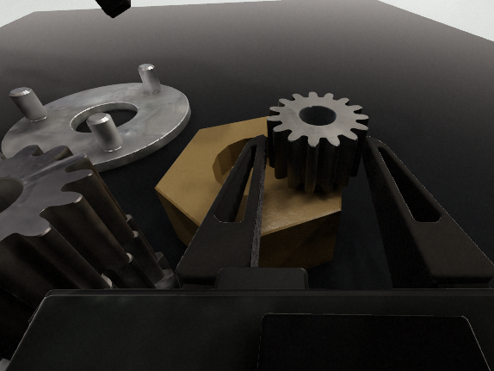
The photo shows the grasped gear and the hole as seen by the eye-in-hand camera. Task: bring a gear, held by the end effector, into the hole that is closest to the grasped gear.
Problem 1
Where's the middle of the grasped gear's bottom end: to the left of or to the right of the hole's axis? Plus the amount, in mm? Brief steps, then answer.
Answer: Leading end at (313, 161), hole at (258, 162)
Gap along the axis ≈ 4.7 mm
Pushed straight in, it lands at (313, 168)
Its miss has a component of 55.0 px right
Scale that way ≈ 2.03 px/mm
Offset = 55.0 / 2.03 = 27.1 mm
Final answer: Right, 27.1 mm
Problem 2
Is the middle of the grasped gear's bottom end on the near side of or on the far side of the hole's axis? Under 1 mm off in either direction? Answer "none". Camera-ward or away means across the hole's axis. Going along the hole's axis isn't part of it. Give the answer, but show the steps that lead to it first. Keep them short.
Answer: Leading end at (313, 161), hole at (258, 162)
Gap along the axis ≈ 4.7 mm
Pushed straight in, it lands at (313, 168)
Its miss has a component of 8.2 px to the near side
Scale that way ≈ 1.34 px/mm
Offset = 8.2 / 1.34 = 6.1 mm
Final answer: Near side
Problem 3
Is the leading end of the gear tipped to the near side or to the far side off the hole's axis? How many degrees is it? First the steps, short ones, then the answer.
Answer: If it were straight, the gear would be seen about 50° from end-on
It's seen about 49° from end-on
Its upper end leans 50 - 49 = 1° to the near side, so its leading end points to the far side
Final answer: Far side, 1 deg
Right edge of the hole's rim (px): (302, 160)
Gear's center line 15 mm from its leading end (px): (315, 135)
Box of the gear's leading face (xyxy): [269, 135, 357, 194]
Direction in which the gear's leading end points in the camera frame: [-0.02, 0.75, 0.66]
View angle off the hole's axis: 50 deg
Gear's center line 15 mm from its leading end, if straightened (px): (315, 135)
